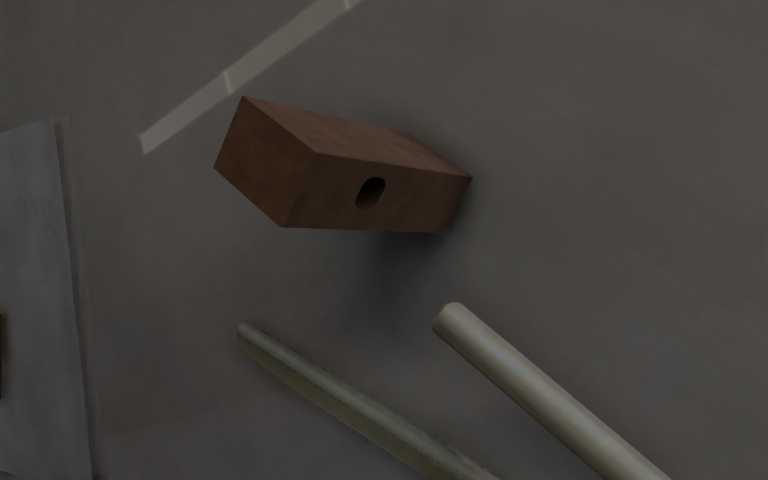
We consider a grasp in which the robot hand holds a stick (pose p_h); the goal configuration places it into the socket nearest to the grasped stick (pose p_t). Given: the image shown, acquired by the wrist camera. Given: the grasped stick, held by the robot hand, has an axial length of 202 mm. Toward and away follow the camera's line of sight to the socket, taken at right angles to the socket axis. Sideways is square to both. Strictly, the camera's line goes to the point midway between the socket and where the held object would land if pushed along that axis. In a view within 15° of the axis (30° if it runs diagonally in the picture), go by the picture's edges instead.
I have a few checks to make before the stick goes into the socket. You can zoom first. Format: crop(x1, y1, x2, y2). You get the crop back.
crop(190, 60, 510, 380)
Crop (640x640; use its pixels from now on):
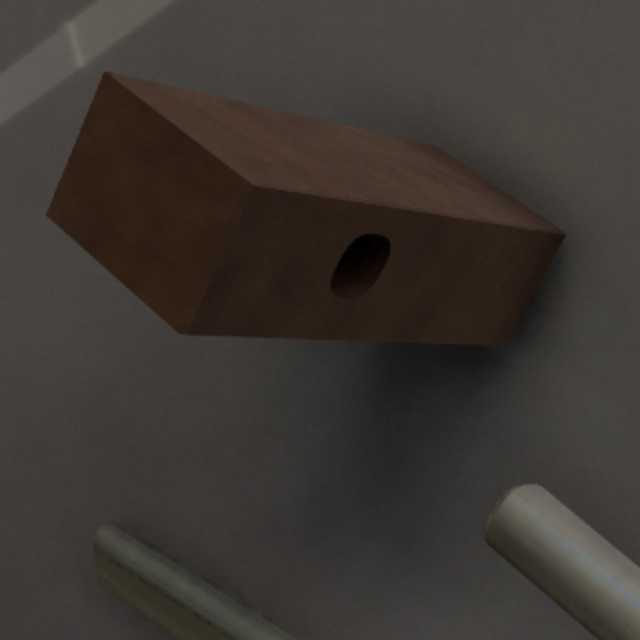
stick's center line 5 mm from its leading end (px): (548, 542)
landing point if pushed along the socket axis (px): (301, 337)
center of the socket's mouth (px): (361, 266)
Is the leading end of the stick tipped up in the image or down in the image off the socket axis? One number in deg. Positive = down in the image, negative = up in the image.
0
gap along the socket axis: 29 mm
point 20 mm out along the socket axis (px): (502, 374)
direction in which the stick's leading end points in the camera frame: [-0.66, -0.53, 0.53]
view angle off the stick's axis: 66 deg
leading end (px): (507, 509)
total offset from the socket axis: 9 mm
